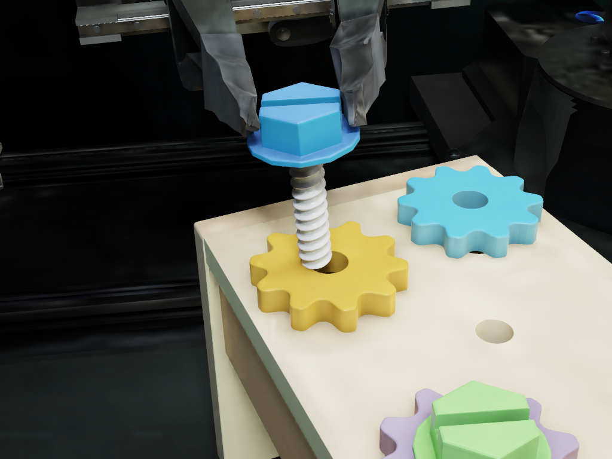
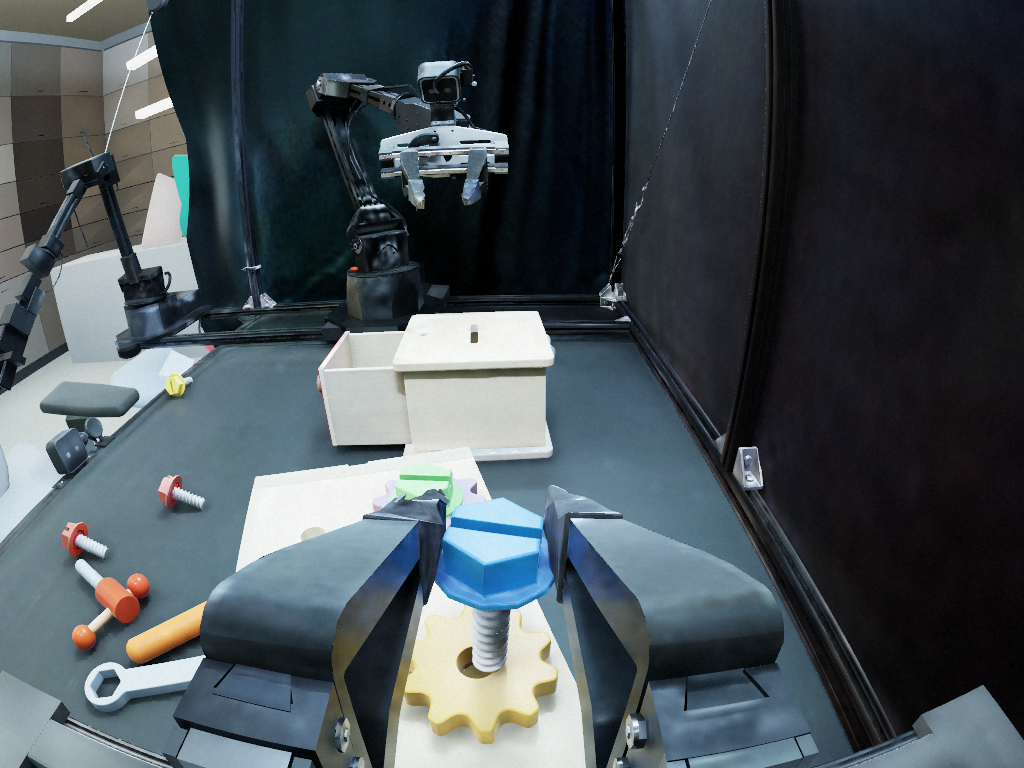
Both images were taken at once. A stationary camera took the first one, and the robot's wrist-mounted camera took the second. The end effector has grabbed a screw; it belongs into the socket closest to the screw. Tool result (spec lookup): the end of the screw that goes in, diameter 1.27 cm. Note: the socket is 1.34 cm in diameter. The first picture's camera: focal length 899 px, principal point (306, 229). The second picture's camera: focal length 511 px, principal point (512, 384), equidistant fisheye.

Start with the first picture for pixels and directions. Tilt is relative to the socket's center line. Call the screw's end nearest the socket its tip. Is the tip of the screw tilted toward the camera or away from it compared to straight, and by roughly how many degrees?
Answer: Away from the camera, 2°
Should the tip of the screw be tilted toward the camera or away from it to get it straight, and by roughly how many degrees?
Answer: Toward the camera, 2°
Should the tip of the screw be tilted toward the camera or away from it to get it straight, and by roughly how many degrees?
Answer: Toward the camera, 2°
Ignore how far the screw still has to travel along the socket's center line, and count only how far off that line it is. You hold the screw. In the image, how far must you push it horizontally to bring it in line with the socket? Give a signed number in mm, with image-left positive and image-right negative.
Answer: -4.1 mm
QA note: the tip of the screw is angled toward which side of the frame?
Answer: Right
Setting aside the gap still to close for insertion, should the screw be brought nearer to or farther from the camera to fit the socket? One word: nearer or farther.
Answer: farther
